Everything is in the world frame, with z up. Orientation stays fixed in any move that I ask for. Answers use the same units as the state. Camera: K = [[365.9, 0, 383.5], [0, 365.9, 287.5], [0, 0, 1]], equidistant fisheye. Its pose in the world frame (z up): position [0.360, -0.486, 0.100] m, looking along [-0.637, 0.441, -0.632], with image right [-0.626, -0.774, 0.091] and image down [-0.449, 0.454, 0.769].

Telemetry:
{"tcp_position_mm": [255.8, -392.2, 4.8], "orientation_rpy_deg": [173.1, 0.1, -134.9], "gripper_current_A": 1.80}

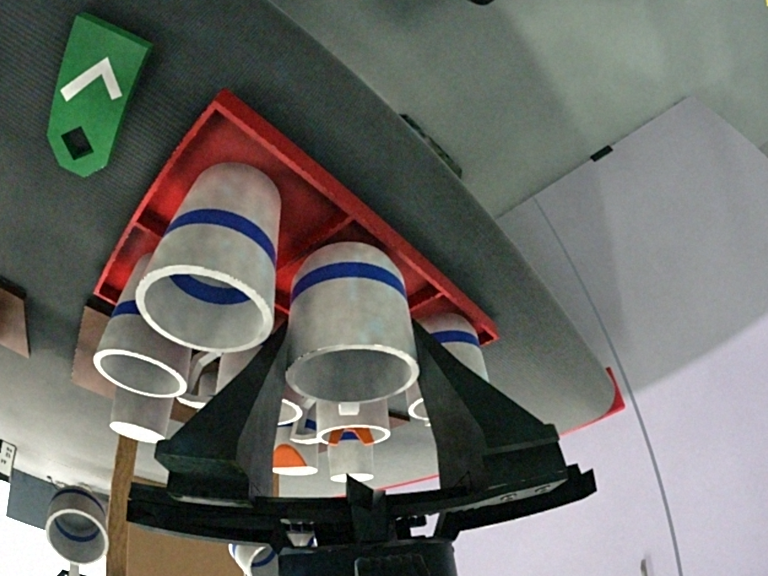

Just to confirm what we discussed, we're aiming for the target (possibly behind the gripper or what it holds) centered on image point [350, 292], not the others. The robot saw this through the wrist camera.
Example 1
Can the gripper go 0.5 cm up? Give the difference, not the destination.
[0.0, 0.0, 5.0]
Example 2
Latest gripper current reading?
1.80 A
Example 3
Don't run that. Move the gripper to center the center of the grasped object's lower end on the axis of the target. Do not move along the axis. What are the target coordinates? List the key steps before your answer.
Now at [255.8, -392.2, 4.8]
Move by [-15.2, 12.0, 0.0]
x: 255.8 - 15.2 = 240.6
y: -392.2 + 12.0 = -380.2
z: 4.8 + 0.0 = 4.8
=> [240.6, -380.2, 4.8]
